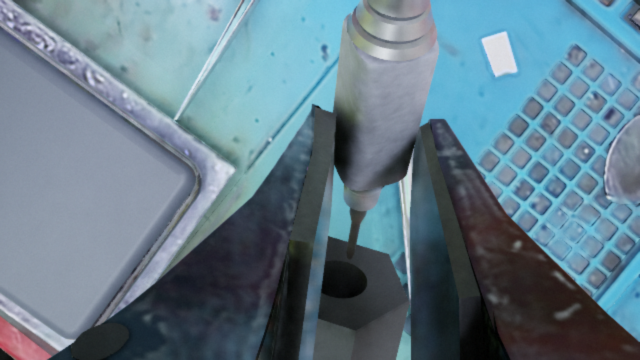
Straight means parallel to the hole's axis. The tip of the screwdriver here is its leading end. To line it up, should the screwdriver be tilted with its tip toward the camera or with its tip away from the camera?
Tilt it 21.2° with its tip toward the camera.

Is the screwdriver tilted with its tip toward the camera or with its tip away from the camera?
It's tilted 21.2° with its tip away from the camera.

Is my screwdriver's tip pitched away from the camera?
Yes.

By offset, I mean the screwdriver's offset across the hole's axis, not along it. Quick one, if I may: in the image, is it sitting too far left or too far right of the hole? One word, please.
right
